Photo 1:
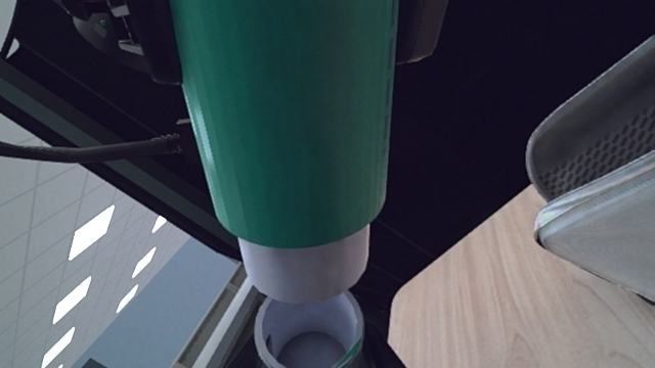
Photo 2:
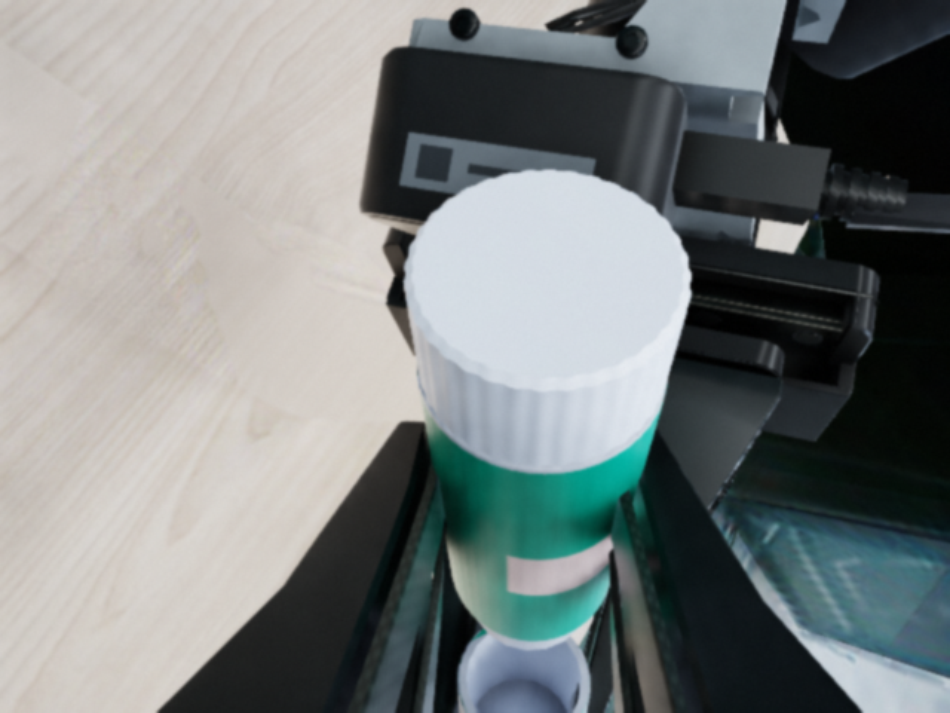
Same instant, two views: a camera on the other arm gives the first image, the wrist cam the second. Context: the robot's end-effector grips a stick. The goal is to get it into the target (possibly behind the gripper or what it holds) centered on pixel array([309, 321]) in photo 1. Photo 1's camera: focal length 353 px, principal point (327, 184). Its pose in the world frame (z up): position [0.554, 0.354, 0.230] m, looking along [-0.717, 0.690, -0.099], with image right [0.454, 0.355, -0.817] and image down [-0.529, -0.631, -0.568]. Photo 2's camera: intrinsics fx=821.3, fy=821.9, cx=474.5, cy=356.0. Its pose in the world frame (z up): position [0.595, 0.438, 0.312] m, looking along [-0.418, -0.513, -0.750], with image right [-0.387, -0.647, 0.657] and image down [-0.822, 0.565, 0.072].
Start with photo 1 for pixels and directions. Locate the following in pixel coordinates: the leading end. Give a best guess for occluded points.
(306, 252)
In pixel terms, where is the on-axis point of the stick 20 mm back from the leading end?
(296, 143)
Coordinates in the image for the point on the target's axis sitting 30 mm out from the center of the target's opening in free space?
(303, 237)
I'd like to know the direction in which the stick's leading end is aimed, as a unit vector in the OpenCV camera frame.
[0.03, 0.83, 0.55]
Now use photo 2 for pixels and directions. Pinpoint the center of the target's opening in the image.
(523, 677)
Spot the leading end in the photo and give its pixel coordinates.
(529, 587)
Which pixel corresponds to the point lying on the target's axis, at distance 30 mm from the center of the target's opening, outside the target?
(528, 601)
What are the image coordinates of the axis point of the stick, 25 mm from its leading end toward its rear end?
(532, 526)
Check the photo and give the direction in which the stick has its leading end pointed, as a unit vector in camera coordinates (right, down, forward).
[0.04, 0.56, 0.83]
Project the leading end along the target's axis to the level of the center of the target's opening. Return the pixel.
(525, 662)
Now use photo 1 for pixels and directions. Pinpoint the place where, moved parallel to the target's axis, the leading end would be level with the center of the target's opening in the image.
(311, 334)
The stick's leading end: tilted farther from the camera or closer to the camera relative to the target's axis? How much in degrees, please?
9° closer
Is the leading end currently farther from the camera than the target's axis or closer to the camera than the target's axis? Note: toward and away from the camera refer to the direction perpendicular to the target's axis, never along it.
closer
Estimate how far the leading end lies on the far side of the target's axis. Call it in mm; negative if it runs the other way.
-3
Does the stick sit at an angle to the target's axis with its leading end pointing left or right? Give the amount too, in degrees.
1° right
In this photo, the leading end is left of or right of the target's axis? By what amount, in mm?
0 mm
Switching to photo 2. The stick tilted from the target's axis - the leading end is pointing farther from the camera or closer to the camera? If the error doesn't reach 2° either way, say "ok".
farther
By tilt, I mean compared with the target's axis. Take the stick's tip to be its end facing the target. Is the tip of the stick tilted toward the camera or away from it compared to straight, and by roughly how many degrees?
Away from the camera, 9°
